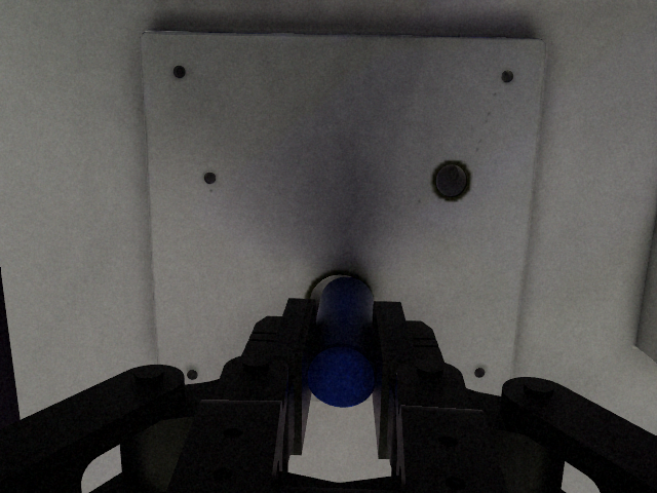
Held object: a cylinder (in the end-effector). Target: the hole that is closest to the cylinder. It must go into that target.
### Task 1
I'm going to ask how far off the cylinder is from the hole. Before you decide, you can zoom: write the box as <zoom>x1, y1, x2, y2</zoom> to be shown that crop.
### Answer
<zoom>290, 260, 460, 430</zoom>
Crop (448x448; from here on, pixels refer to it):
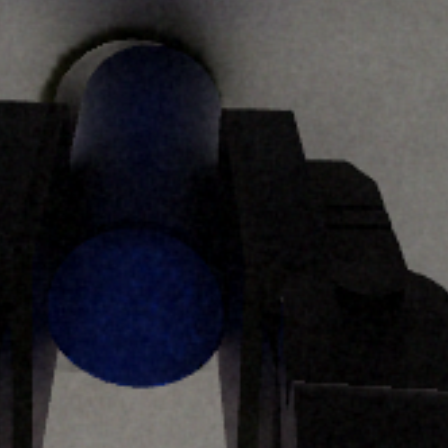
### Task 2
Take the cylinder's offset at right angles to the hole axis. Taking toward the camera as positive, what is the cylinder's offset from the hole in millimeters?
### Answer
1.4 mm
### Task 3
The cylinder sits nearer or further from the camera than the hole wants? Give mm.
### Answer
Nearer, 1.4 mm.
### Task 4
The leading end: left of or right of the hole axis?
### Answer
right
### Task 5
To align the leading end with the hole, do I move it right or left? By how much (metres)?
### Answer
0.0024 m left
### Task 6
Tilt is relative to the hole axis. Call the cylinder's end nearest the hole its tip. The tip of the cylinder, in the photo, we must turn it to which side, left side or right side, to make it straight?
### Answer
left
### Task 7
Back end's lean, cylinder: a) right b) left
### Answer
b
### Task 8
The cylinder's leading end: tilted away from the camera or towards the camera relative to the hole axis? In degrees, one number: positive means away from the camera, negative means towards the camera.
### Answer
+2
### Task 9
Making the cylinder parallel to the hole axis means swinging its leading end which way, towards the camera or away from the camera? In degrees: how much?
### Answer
2° towards
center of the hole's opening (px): [130, 113]
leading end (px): [151, 109]
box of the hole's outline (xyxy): [53, 40, 207, 185]
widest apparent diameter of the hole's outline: 155 px
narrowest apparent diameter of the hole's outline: 143 px
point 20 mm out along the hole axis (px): [142, 182]
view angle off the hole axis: 21°
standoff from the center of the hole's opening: 0.0034 m
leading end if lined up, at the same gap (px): [132, 124]
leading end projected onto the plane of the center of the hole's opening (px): [149, 99]
